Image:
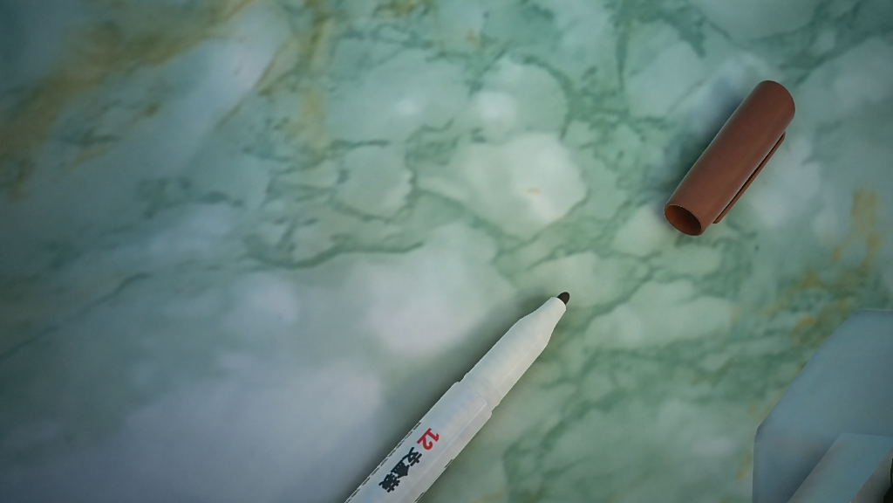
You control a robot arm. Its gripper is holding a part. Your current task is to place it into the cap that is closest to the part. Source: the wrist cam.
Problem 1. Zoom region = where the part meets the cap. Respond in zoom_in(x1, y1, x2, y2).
zoom_in(430, 100, 760, 430)
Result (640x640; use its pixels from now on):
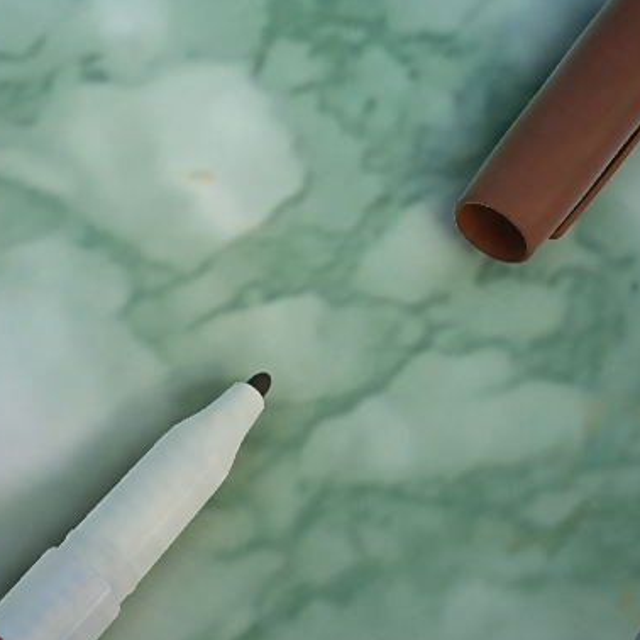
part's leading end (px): (268, 374)
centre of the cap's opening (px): (491, 233)
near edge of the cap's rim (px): (505, 217)
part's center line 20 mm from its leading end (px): (158, 497)
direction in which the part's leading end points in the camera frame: [0.64, -0.65, 0.41]
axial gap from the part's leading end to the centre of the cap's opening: 0.0318 m
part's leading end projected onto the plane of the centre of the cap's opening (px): (424, 180)
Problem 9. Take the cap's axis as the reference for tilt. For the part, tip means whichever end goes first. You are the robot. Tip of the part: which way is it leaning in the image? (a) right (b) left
a
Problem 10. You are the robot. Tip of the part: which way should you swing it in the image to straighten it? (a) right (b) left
b
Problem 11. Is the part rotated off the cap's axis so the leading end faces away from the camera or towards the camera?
away
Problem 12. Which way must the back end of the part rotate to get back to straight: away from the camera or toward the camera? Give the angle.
Away from the camera, 4°
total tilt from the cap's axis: 5 degrees
